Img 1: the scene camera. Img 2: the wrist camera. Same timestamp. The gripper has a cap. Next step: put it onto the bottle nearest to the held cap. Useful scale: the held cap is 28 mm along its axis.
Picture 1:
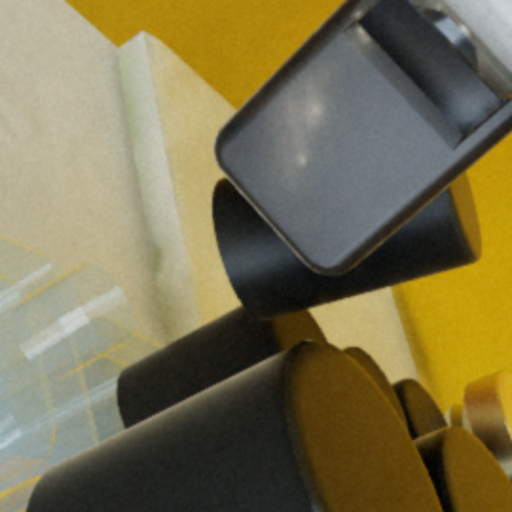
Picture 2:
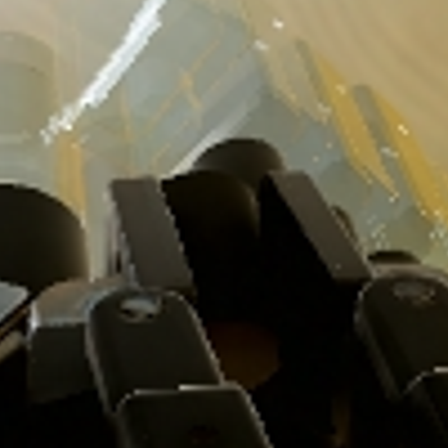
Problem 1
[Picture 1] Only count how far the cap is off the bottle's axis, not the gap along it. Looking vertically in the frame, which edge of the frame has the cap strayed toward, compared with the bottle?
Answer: The bottom edge

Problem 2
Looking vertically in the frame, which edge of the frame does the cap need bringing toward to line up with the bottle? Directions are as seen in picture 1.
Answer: The top edge

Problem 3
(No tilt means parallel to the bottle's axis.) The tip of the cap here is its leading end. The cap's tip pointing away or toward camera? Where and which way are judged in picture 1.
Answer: toward

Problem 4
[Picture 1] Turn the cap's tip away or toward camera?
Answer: away

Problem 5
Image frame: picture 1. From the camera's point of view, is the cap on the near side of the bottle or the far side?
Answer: The far side.

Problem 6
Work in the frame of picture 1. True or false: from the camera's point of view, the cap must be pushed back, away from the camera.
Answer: False

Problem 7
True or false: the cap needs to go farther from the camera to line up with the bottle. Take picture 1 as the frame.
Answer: False

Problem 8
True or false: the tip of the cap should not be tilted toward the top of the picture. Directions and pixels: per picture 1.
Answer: True
